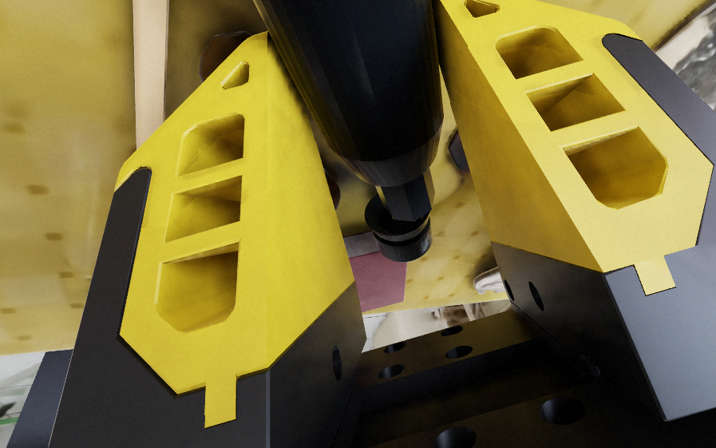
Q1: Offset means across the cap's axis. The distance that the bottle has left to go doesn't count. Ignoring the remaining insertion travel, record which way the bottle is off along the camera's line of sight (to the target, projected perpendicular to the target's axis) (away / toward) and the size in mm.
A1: Toward, 4.5 mm

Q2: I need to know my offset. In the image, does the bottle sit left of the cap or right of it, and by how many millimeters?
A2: Right of it, 4.8 mm

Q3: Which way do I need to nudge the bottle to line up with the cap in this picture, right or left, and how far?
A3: Left, 4.8 mm

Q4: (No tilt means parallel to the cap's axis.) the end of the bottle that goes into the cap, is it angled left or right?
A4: right

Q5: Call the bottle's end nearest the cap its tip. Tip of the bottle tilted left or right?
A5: Right
